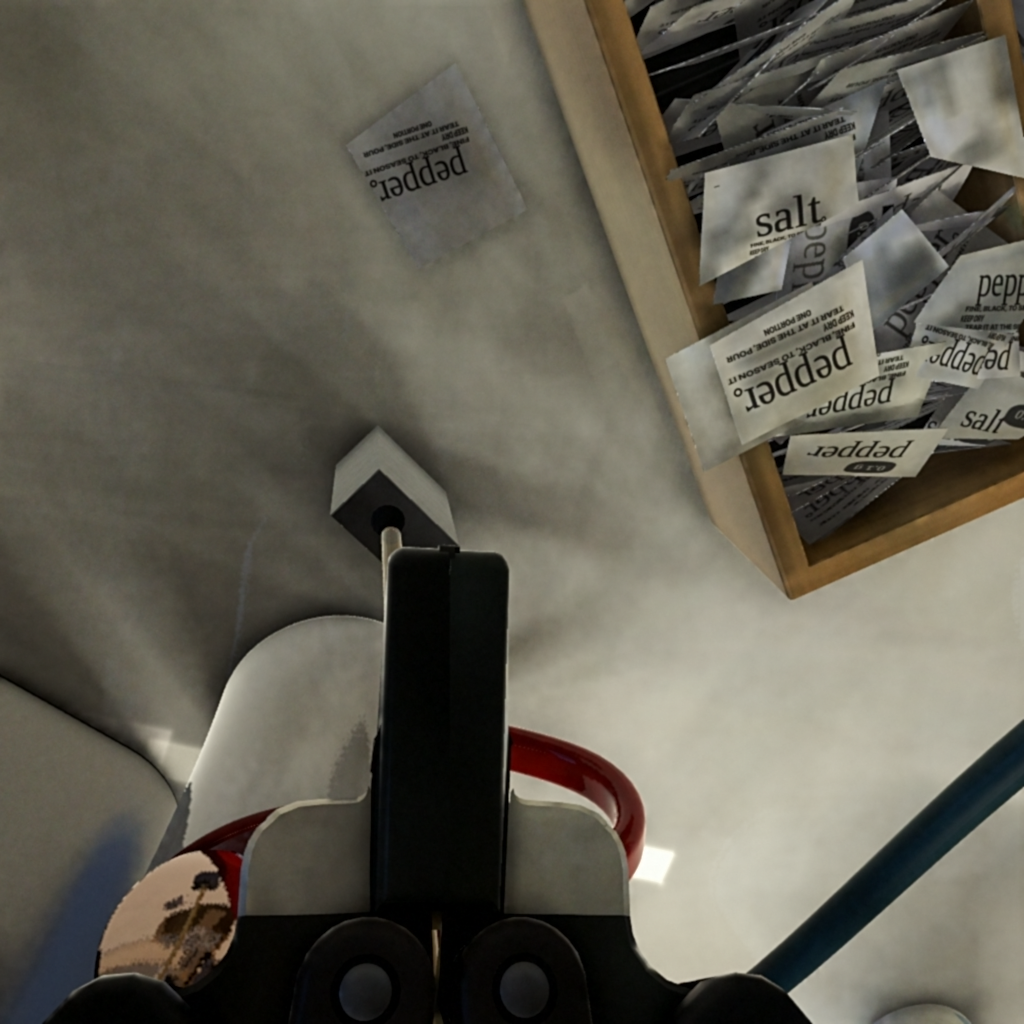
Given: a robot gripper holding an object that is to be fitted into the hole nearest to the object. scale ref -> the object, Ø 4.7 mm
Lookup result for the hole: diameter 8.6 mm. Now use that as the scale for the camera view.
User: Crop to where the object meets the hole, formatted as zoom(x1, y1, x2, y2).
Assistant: zoom(330, 480, 430, 580)
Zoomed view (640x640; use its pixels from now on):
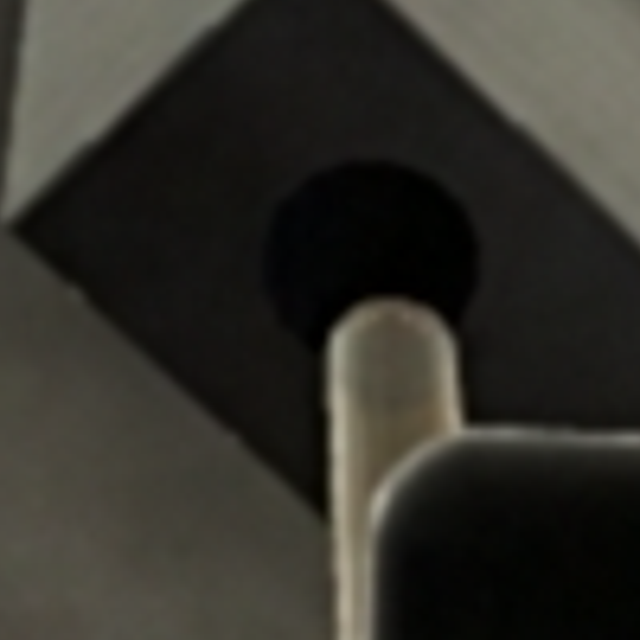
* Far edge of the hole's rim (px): x=376, y=366
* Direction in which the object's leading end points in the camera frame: [-0.14, -0.33, 0.94]
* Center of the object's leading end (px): x=390, y=349
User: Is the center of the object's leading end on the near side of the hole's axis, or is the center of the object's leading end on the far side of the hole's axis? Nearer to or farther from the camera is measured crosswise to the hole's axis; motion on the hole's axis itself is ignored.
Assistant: Far side
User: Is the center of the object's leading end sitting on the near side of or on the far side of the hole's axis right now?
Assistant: Far side
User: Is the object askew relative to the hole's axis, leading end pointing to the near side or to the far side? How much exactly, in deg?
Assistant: 1° to the near side
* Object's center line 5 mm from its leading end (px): x=393, y=395
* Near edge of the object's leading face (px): x=387, y=292
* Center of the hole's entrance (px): x=370, y=263
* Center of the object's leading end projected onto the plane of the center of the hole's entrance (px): x=388, y=306
